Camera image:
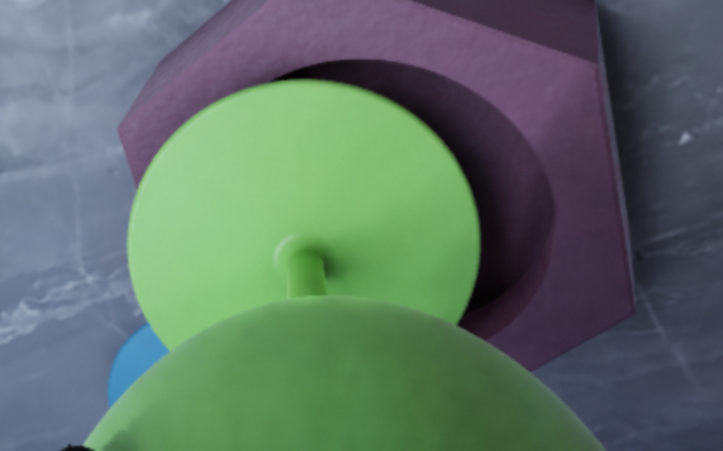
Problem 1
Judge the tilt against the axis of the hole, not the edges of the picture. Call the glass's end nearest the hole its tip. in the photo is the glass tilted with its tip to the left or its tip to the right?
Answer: left
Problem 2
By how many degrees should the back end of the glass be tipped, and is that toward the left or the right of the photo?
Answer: 9°, toward the left.
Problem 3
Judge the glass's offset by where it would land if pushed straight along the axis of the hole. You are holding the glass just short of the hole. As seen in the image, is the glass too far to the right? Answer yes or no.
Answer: No
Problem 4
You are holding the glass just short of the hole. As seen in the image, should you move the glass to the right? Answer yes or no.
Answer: Yes
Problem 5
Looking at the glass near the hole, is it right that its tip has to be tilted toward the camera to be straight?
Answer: Yes
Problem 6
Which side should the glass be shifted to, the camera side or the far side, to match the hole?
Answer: The camera side, 3.4 mm.
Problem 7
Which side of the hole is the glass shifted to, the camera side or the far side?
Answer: The far side, 3.4 mm.
